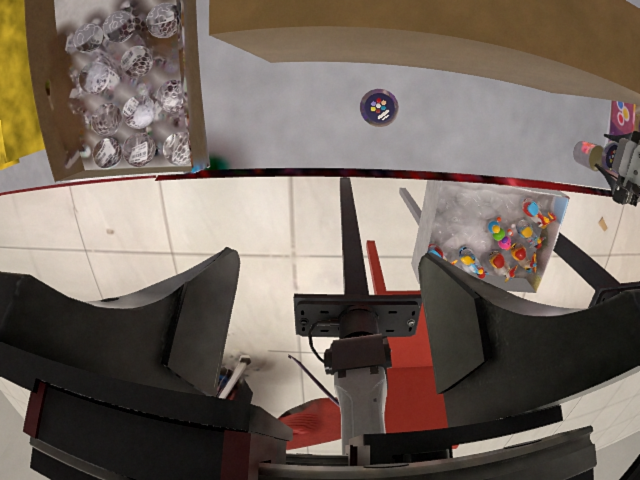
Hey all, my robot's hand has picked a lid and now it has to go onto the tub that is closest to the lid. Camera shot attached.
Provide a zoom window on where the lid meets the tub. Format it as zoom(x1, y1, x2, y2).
zoom(540, 90, 640, 190)
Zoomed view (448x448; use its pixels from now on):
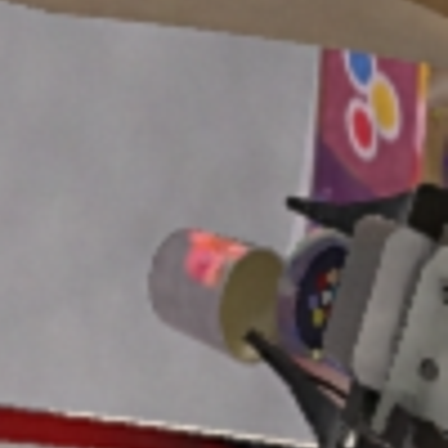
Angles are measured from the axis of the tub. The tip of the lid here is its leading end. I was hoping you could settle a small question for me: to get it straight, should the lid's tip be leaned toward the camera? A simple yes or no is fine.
No
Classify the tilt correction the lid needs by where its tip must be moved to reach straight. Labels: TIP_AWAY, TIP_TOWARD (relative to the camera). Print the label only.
TIP_AWAY
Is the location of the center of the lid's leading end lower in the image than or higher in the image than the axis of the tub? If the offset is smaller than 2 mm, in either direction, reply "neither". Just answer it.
higher
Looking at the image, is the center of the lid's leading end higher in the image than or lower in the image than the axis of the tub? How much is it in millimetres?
higher, 12 mm
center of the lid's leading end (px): (317, 294)
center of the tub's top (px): (258, 307)
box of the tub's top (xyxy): [232, 268, 283, 345]
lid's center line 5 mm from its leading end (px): (327, 298)
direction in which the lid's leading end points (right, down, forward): [-0.03, -0.50, 0.86]
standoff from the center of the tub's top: 29 mm
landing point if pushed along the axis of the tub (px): (264, 274)
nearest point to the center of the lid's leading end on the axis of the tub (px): (310, 327)
